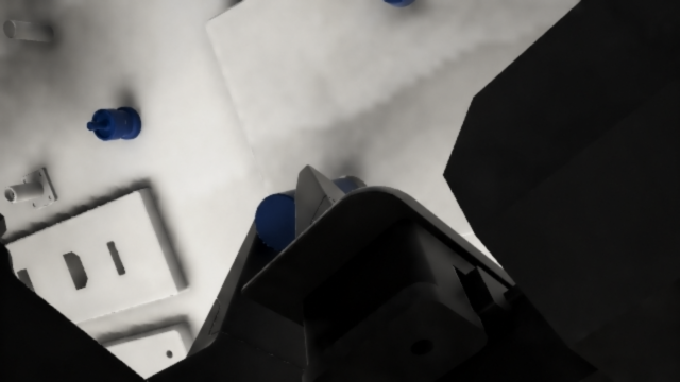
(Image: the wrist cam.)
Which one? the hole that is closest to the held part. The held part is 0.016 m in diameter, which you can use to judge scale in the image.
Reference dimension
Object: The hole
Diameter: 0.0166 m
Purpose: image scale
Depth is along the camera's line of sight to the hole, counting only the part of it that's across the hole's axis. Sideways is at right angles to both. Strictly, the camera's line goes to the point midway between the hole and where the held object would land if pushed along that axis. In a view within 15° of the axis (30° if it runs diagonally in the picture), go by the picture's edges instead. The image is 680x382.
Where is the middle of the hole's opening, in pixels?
(349, 198)
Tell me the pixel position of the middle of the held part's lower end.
(343, 199)
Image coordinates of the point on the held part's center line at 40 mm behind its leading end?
(294, 217)
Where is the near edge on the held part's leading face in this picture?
(361, 189)
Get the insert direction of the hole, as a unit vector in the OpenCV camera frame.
[0.35, -0.18, 0.92]
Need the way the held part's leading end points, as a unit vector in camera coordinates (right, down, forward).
[0.36, -0.11, 0.93]
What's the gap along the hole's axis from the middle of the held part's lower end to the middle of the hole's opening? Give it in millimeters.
1 mm
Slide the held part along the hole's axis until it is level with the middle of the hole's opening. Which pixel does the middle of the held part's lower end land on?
(344, 199)
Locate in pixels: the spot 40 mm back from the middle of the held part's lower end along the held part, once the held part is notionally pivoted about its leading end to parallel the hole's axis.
(295, 227)
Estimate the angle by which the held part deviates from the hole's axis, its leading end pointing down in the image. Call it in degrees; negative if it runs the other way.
3.7
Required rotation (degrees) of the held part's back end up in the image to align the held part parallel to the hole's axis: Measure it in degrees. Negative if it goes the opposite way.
-3.7
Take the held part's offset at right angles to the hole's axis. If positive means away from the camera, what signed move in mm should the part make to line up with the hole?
-2 mm
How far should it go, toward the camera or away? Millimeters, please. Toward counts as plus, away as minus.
+2 mm
